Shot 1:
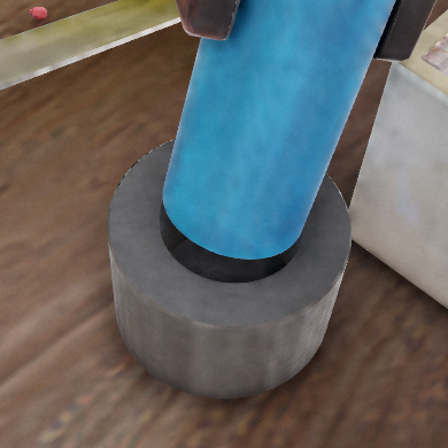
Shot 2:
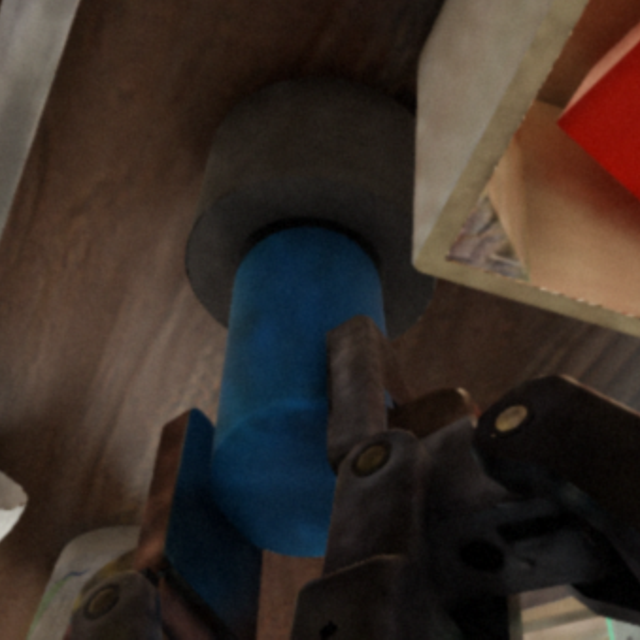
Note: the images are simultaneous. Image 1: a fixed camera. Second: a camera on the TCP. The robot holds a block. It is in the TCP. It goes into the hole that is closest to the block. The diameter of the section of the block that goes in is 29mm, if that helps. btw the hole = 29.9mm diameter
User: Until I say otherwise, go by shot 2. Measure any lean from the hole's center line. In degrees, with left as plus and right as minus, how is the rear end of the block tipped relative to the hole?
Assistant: -4°
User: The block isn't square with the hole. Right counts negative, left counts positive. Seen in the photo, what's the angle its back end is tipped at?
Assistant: -4°
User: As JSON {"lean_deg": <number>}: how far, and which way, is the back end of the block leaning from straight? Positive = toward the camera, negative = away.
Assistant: {"lean_deg": 15}
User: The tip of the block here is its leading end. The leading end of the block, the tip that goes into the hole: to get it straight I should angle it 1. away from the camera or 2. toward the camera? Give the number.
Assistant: 2
